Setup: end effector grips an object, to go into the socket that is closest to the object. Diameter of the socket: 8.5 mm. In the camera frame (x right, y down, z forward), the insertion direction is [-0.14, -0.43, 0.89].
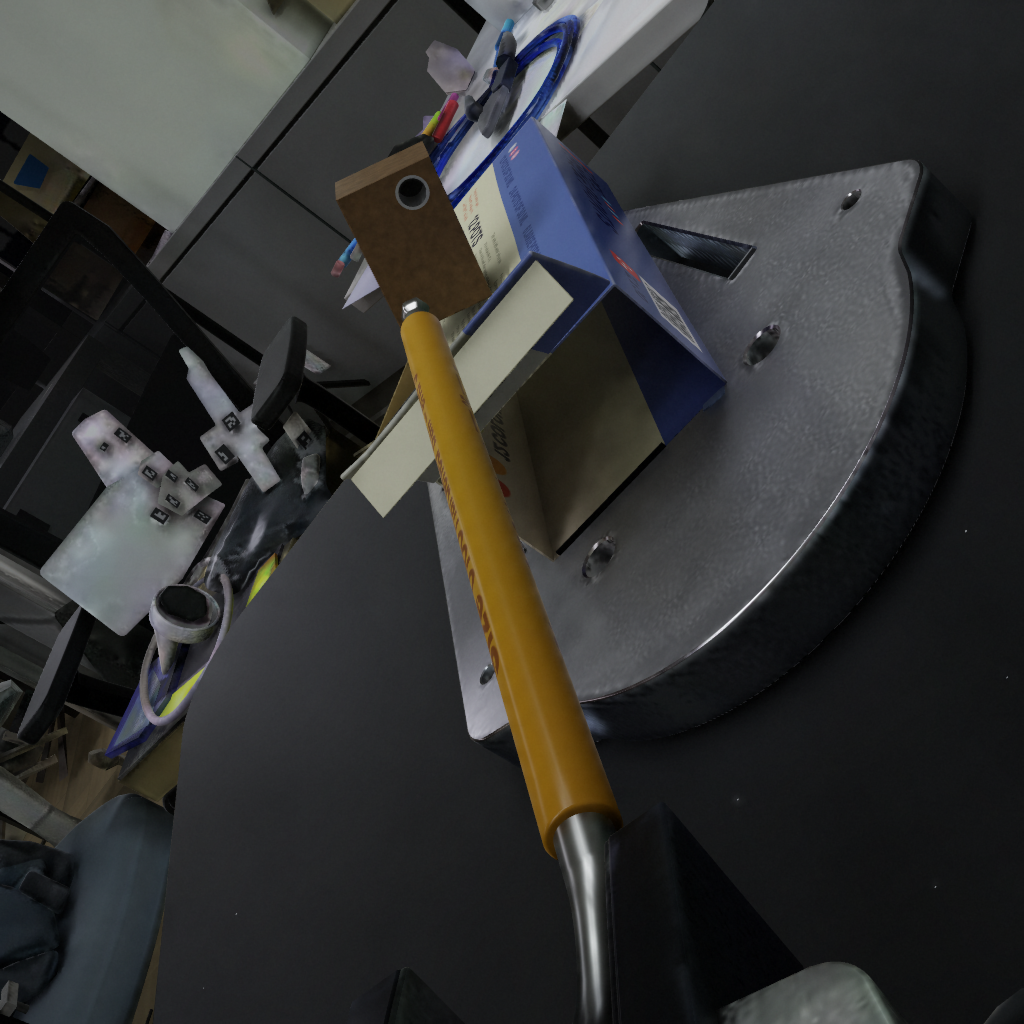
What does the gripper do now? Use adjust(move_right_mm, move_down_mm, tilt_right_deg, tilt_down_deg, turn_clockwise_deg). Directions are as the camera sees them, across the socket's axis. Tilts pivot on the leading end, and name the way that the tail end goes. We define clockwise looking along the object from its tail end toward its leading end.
adjust(9.1, 6.2, -2, -4, 0)
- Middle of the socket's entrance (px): (412, 192)
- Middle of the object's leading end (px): (414, 308)
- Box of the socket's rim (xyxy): [398, 178, 426, 206]
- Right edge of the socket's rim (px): (426, 192)
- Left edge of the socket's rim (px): (398, 193)
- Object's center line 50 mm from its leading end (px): (449, 418)
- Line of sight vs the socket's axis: 12°
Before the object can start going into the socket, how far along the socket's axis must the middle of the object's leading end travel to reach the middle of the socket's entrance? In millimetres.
Unclear from nearly end-on: about 131 to 170 mm. A look from the side would settle it.
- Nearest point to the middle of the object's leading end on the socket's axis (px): (461, 337)
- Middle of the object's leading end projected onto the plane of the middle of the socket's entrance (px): (381, 172)
